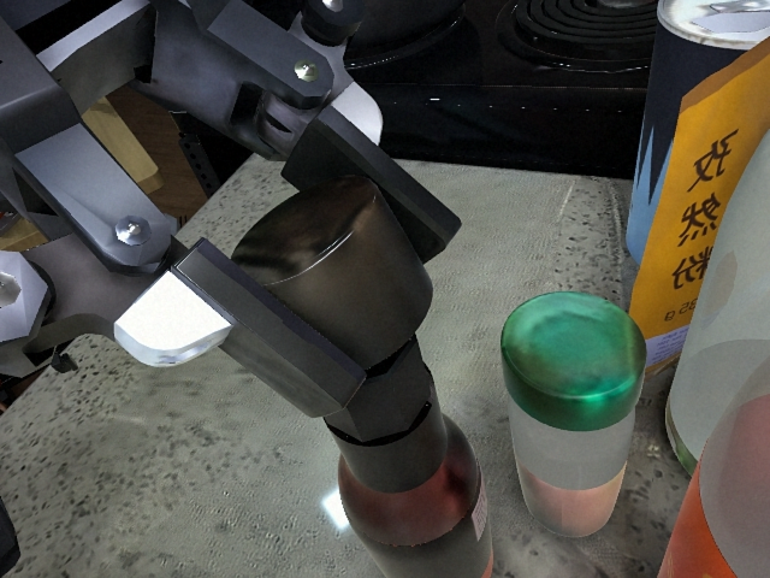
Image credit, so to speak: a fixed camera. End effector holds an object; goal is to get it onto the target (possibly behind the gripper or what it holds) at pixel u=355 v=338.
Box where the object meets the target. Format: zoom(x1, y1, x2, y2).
zoom(230, 140, 540, 450)
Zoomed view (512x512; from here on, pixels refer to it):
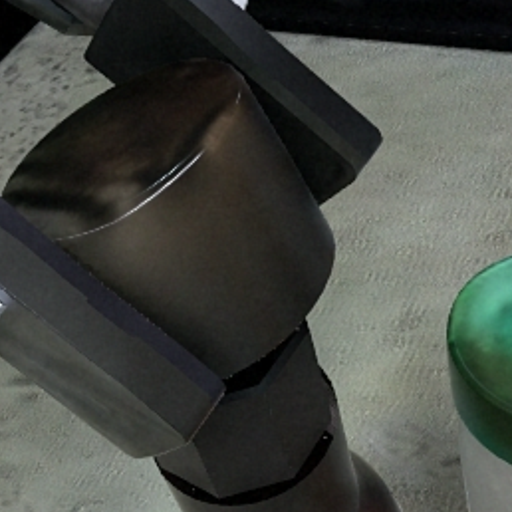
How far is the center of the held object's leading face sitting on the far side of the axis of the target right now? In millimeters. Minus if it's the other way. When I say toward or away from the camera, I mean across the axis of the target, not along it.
-2.4
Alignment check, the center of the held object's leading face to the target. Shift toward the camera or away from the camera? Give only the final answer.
away
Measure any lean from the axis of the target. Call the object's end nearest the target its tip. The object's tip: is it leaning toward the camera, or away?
toward
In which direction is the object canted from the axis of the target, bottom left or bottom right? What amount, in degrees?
right, 13°
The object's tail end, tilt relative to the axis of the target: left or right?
left
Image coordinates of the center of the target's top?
(207, 327)
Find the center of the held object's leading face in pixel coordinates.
(217, 291)
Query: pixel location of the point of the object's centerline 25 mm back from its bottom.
(113, 143)
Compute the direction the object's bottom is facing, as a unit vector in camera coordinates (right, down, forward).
[0.46, 0.71, 0.53]
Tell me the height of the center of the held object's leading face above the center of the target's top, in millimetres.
8.7 mm
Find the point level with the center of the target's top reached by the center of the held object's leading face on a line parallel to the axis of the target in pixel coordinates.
(231, 331)
